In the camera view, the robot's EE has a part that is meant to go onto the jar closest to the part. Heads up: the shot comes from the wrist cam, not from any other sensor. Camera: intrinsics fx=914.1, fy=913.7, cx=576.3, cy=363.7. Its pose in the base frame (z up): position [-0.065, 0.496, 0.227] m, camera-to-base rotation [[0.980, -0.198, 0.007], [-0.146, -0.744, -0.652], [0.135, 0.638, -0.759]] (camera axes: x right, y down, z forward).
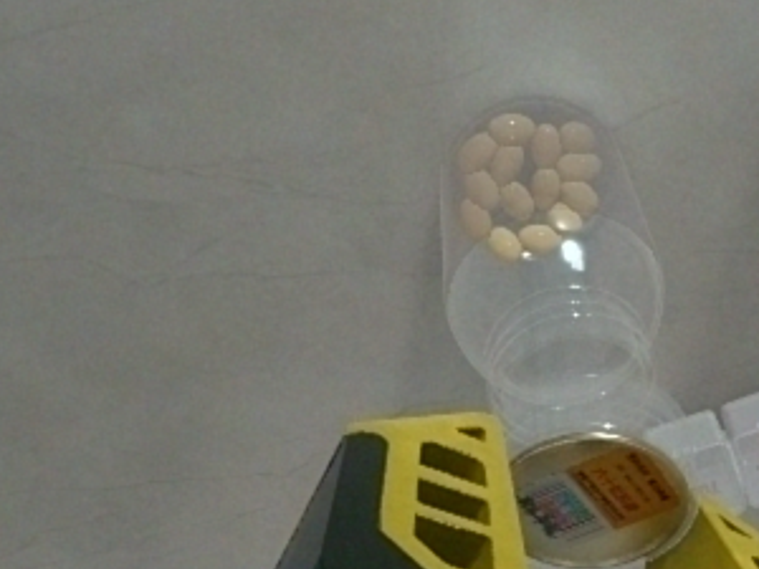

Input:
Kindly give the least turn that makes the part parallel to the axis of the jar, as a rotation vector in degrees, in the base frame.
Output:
[1, 6, 0]
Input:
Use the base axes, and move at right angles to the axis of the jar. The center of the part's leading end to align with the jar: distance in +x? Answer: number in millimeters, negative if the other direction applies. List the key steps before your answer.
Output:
Move right ≈ -0.2 mm, along [1.00, 0.00, 0.00]
Move away from the camera ≈ 1.6 mm, along [0.00, -1.00, 0.00]
x: -0.2 × 1.0 + 1.6 × 0.0 = -0.2 mm
So: -0.2
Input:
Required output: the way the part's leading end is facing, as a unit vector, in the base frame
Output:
[0.10, -0.02, -0.99]
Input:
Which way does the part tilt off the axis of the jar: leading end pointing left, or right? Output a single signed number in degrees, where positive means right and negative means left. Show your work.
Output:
Leading end at (586, 446)
10 mm back along its center line: (588, 486)
If it were straight, that would be at (594, 486)
The difference has a component of 5.8 px left
At about 5.61 px/mm, that's 5.8 / 5.61 = 1.0 mm
Its rear end leans asin(1.0 / 10) = 6° that way, so its leading end points right
So: 6
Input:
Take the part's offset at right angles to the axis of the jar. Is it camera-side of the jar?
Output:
Yes.
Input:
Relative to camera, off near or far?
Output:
Near
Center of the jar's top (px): (575, 397)
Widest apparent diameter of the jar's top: 166 px
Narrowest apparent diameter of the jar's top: 122 px
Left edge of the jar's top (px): (493, 413)
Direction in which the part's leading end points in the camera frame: [-0.03, -0.64, 0.77]
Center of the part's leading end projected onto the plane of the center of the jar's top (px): (575, 391)
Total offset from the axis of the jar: 1.6 mm
